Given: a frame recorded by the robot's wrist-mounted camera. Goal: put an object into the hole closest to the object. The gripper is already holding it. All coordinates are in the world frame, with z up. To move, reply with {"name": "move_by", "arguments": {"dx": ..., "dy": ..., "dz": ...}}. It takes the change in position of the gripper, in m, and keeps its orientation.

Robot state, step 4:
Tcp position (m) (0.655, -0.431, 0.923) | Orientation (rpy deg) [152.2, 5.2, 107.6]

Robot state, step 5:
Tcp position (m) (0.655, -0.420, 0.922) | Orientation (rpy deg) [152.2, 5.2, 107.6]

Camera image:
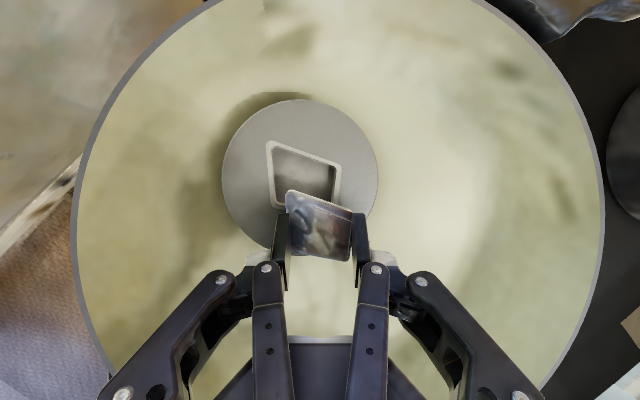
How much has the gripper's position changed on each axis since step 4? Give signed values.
(0.000, 0.011, -0.001)

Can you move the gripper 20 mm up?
{"name": "move_by", "arguments": {"dx": 0.000, "dy": 0.000, "dz": 0.020}}
